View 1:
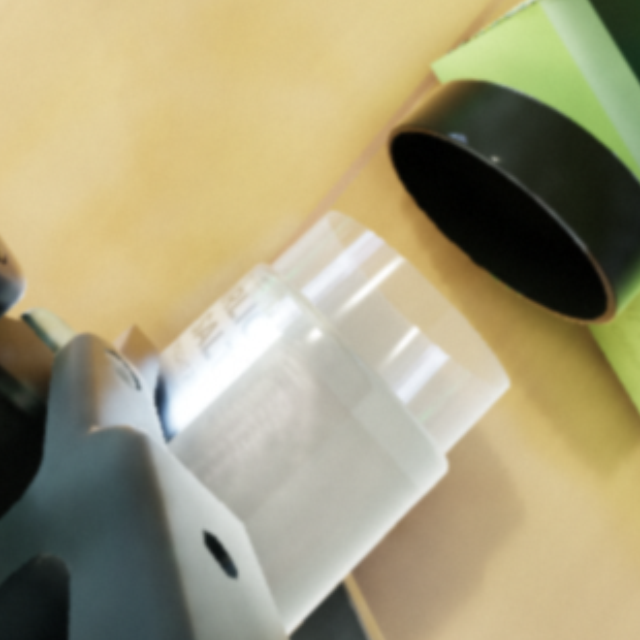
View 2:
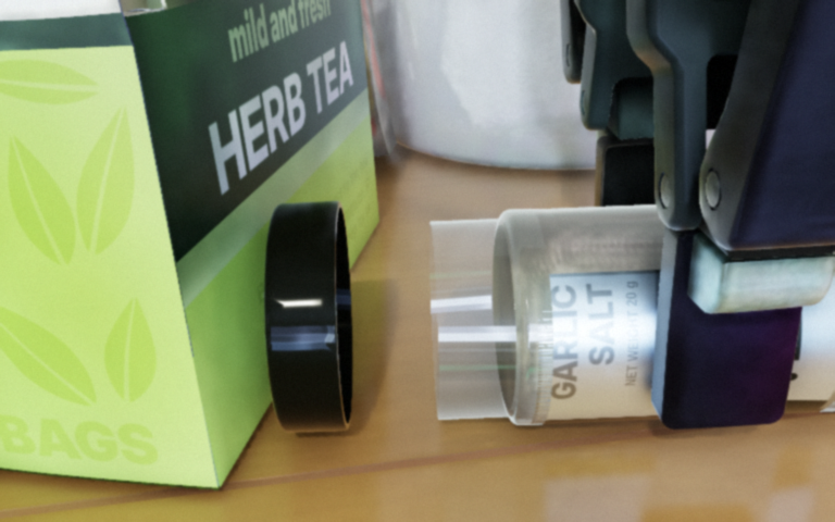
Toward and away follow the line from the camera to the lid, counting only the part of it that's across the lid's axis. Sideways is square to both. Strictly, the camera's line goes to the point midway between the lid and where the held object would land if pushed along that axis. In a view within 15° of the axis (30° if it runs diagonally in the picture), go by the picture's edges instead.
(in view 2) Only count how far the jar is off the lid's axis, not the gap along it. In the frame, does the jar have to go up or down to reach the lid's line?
It has to go up in the frame.
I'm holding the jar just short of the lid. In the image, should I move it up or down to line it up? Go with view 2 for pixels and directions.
up
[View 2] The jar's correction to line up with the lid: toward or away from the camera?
Toward
